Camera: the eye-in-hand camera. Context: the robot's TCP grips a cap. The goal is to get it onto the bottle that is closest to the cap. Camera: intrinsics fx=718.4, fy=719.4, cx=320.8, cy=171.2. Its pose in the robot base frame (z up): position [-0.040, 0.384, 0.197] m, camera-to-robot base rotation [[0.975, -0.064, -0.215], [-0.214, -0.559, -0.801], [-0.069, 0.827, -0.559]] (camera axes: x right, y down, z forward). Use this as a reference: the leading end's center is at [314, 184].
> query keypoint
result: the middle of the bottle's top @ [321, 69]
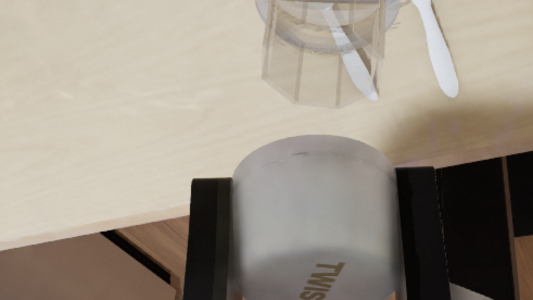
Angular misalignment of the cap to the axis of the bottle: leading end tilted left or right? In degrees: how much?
left, 6°
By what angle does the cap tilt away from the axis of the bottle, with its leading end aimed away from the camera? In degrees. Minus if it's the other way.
1
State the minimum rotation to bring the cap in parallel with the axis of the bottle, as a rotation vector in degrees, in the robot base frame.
[0, -6, 0]
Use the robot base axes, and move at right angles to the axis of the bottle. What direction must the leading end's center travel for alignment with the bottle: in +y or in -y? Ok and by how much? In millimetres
+y, 5.2 mm
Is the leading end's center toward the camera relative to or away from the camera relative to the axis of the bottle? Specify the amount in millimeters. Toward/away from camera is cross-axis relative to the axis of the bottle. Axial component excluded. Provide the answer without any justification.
away, 5.3 mm
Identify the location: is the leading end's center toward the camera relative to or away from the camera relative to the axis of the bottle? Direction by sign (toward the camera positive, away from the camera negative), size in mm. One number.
-5.3
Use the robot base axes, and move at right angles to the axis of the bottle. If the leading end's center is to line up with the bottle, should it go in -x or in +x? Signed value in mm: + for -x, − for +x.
-0.9
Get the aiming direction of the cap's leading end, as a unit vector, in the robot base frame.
[-0.10, 0.00, -1.00]
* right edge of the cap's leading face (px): [395, 185]
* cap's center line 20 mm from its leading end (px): [316, 277]
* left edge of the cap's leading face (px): [231, 184]
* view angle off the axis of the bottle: 48°
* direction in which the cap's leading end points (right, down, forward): [-0.03, -0.82, 0.58]
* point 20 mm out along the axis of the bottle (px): [314, 146]
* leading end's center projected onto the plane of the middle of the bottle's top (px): [322, 85]
